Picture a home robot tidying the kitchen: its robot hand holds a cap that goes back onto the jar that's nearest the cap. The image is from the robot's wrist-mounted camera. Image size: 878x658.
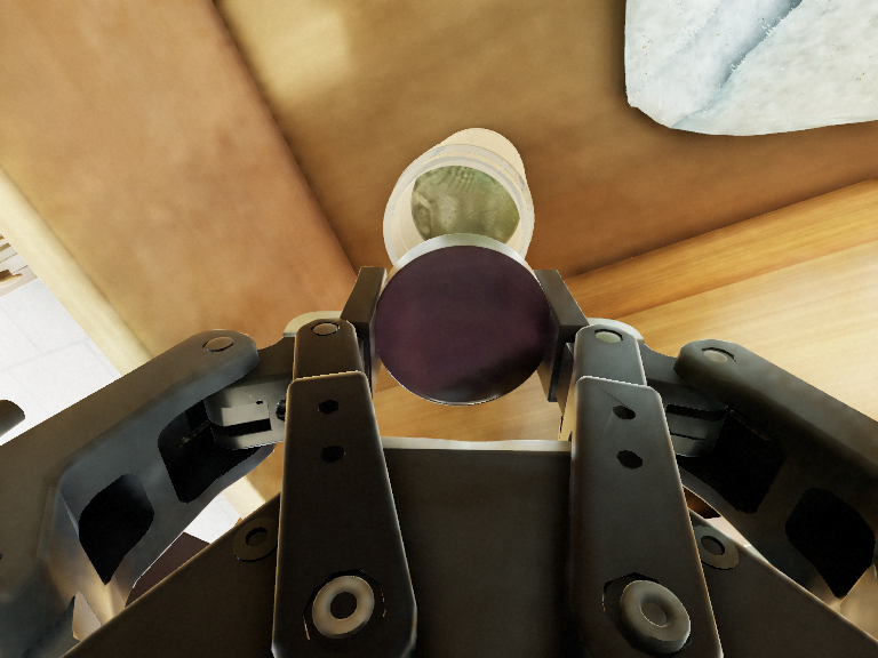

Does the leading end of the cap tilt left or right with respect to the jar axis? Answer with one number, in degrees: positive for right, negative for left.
-6
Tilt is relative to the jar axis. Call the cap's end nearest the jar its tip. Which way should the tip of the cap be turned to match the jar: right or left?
Right
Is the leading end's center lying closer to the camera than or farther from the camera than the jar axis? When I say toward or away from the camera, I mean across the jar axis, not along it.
Farther
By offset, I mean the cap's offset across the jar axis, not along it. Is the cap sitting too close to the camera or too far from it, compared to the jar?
Too far
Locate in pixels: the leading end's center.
(460, 314)
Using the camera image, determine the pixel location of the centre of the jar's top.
(455, 235)
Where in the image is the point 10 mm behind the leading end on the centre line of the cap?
(461, 330)
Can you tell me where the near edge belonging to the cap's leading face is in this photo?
(480, 234)
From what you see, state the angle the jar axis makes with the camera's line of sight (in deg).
17
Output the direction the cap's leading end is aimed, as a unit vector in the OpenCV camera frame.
[0.01, -0.44, 0.90]
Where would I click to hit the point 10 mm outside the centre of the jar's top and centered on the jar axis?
(451, 246)
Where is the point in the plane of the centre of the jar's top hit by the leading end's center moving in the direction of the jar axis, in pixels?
(462, 305)
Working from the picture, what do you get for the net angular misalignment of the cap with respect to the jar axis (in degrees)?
7
